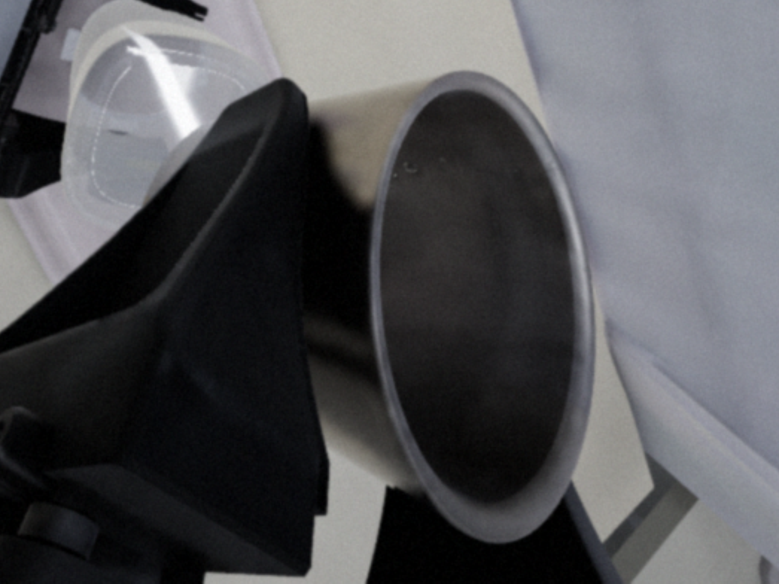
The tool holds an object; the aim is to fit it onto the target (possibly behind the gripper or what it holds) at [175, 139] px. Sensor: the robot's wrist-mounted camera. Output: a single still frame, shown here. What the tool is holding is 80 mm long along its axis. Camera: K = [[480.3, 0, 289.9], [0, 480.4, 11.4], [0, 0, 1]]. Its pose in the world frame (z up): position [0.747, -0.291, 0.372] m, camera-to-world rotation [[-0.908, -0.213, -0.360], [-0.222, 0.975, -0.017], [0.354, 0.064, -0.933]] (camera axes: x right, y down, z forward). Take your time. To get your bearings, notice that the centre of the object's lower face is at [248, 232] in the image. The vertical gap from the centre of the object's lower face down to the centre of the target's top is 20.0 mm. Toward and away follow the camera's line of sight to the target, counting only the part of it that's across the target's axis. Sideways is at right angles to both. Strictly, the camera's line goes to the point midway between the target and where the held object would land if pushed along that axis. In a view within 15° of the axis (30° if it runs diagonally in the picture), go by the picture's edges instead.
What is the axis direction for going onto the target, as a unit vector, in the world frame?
[0.00, 0.00, -1.00]
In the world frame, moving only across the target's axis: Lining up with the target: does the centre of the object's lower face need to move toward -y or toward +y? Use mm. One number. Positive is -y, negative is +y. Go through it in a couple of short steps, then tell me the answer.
Move to the right ≈ -6.8 mm, along [-0.79, -0.61, 0.00]
Move away from the viewer ≈ -29.1 mm, along [-0.61, 0.79, 0.00]
y: -6.8 × -0.61 + -29.1 × 0.79 = -18.8 mm
So: 18.8
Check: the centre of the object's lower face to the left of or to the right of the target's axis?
Right
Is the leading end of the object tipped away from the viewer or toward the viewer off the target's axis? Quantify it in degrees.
Away, 9°
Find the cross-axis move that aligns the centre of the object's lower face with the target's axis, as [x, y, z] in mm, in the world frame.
[23.2, -18.9, 0.0]
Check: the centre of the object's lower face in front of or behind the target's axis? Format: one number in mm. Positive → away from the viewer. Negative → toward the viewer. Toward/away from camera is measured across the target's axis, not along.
29.1
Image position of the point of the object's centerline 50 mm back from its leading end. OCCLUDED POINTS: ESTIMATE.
[376, 250]
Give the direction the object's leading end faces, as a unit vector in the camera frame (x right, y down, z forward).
[-0.63, 0.26, 0.73]
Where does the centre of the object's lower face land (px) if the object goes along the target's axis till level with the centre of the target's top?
[232, 203]
